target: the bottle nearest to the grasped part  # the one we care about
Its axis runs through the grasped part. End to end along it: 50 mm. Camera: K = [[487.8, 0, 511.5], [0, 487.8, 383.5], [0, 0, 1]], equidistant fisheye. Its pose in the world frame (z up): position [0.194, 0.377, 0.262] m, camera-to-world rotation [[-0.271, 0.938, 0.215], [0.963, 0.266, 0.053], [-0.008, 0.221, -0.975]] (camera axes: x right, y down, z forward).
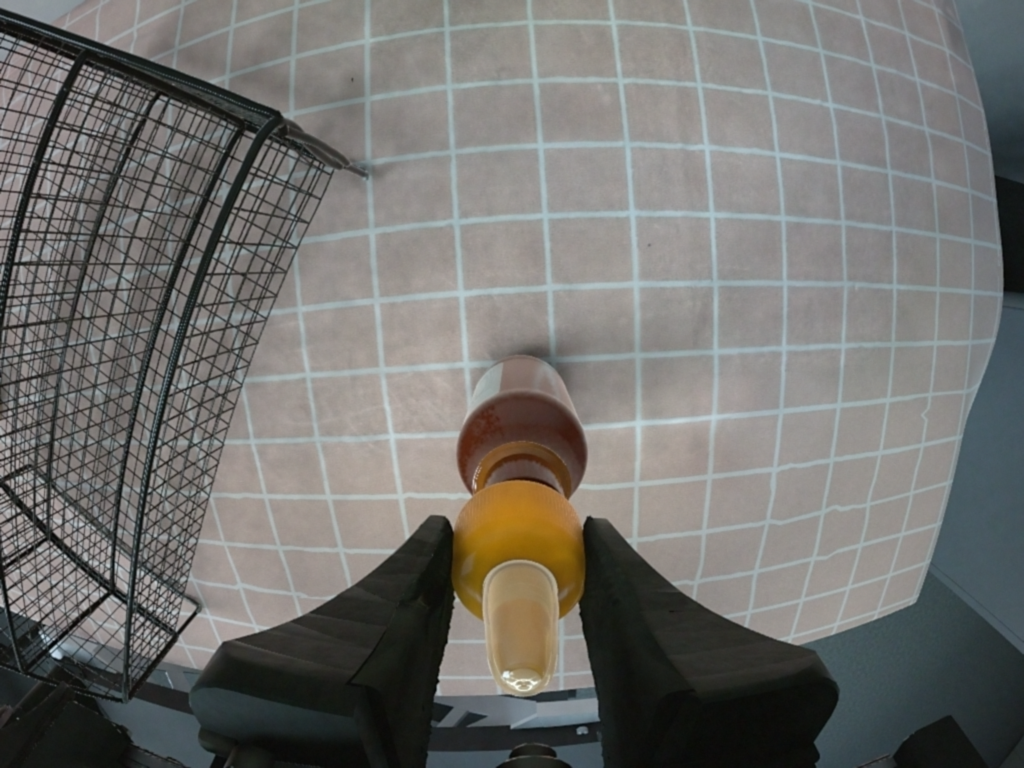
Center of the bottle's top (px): x=523, y=515
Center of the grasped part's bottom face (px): x=518, y=537
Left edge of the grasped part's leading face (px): x=454, y=537
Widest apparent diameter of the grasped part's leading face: 128 px
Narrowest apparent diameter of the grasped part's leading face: 109 px
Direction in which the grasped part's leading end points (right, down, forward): [0.01, -0.21, 0.98]
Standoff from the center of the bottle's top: 16.7 mm
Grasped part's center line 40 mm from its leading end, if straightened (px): x=518, y=647
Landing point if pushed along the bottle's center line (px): x=517, y=507
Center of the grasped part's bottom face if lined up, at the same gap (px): x=524, y=546

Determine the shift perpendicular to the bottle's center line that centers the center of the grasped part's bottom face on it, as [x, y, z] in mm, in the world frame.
[2.1, 2.4, 0.0]

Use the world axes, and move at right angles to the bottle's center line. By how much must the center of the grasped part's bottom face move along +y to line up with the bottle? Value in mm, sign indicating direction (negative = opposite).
2.4

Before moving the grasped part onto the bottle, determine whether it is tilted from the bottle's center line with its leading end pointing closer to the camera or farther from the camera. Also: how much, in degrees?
Farther, 1 degree

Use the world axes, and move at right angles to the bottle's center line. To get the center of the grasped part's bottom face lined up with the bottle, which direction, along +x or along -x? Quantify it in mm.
+x, 2.1 mm

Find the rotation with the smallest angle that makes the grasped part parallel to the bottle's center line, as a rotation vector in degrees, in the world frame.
[0, 0, 0]

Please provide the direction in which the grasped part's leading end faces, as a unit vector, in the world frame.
[0.01, 0.01, -1.00]

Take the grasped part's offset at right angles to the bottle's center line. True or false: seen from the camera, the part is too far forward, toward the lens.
True

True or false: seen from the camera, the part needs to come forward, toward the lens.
False
